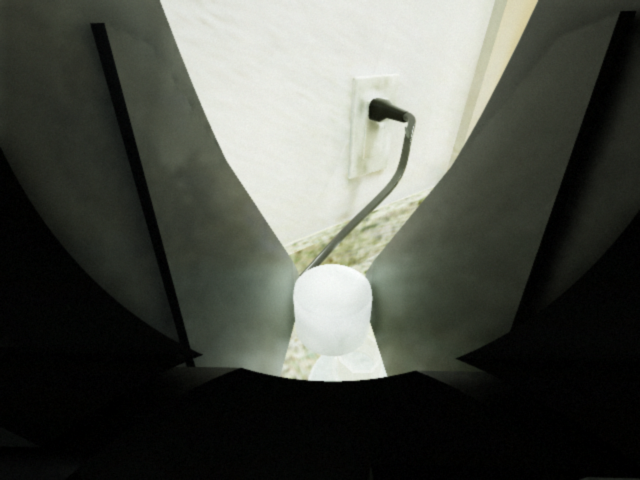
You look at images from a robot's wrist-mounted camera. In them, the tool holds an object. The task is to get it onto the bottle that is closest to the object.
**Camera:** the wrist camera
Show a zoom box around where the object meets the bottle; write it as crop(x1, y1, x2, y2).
crop(180, 230, 430, 480)
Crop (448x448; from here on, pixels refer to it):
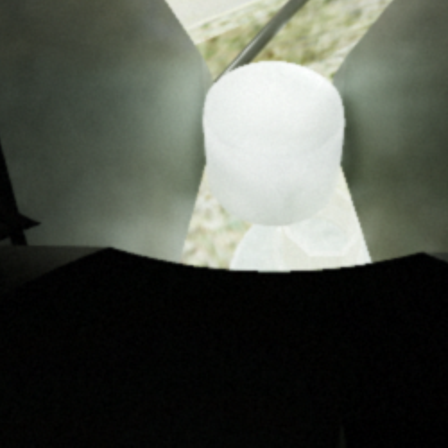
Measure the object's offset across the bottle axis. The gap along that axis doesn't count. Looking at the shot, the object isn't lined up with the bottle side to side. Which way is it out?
Left
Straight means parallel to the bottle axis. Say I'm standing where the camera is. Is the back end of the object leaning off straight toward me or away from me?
Away
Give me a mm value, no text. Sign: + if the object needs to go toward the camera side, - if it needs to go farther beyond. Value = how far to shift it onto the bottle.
-12.2
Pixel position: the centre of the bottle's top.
(321, 217)
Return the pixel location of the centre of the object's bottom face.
(272, 167)
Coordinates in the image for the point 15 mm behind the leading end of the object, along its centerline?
(273, 116)
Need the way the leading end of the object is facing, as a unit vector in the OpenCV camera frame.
[0.01, 0.85, 0.53]
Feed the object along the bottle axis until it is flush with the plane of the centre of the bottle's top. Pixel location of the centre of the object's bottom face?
(271, 253)
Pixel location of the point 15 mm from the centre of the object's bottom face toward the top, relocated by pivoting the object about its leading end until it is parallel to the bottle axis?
(273, 120)
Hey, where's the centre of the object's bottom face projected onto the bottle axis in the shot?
(332, 130)
